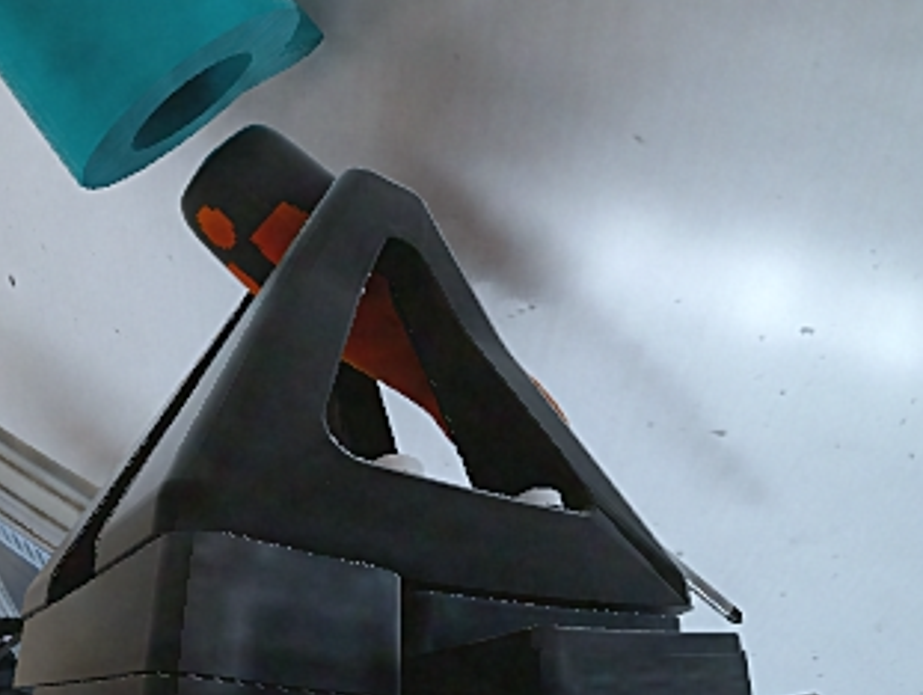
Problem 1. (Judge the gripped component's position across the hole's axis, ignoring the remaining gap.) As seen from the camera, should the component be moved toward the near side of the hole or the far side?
near
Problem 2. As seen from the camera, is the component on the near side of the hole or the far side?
far
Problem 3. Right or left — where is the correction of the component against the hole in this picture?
Right
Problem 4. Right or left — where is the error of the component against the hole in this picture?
Left
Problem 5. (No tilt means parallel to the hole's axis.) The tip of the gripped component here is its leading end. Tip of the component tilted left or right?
Left
